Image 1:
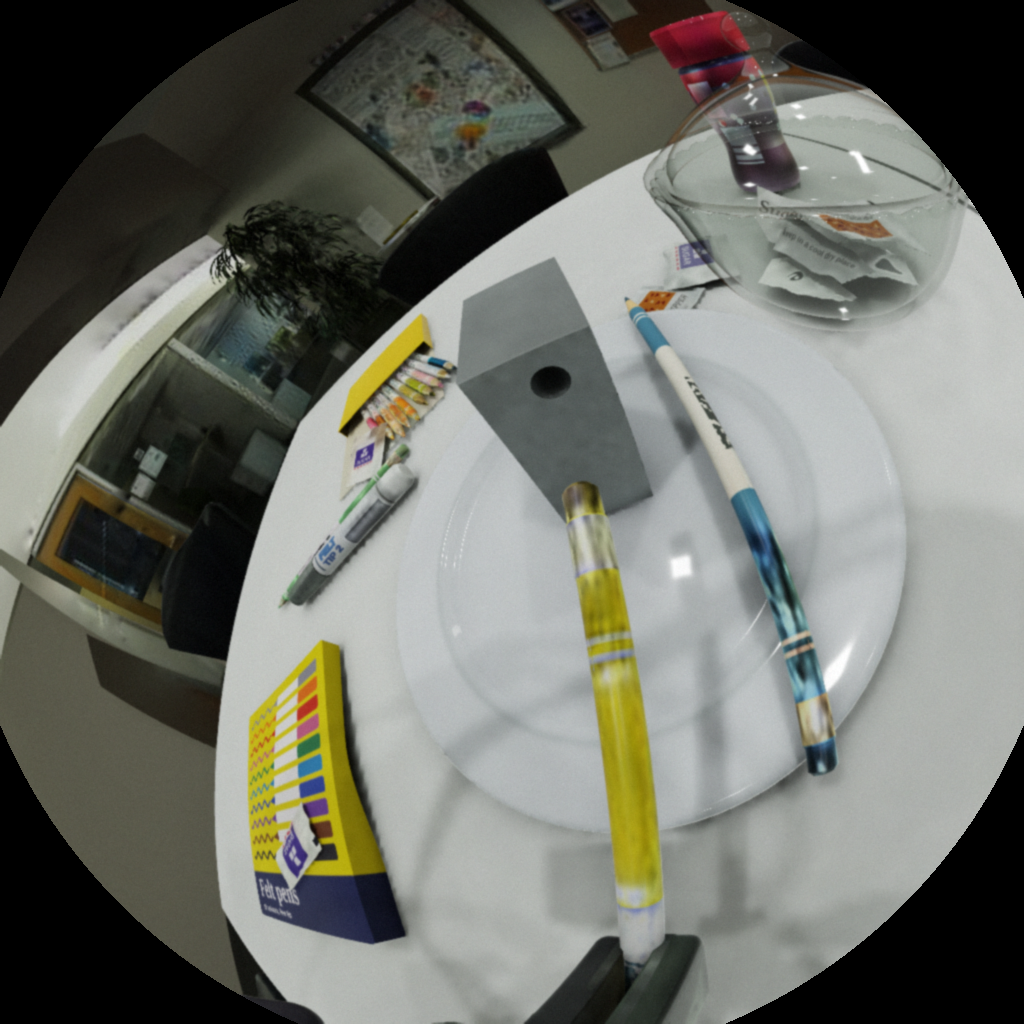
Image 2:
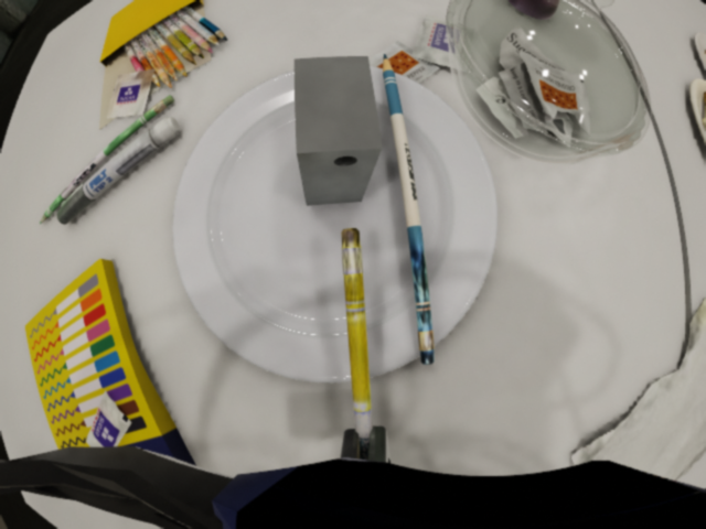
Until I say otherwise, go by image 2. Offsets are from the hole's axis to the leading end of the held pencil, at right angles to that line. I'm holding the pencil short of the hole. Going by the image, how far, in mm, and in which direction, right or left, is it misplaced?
0.8 mm, left
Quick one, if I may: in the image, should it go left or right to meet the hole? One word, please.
right
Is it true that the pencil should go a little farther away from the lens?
No
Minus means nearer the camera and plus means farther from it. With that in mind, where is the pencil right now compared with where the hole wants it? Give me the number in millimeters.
+5.4 mm
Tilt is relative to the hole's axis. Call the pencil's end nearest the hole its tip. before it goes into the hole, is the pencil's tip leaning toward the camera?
yes
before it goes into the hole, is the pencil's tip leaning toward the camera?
yes
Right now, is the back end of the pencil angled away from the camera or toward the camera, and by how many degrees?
Away from the camera, 6 degrees
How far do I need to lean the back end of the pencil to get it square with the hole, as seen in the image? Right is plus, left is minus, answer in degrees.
2°
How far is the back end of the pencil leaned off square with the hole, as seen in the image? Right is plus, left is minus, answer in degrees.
-2°
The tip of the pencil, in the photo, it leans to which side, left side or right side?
right
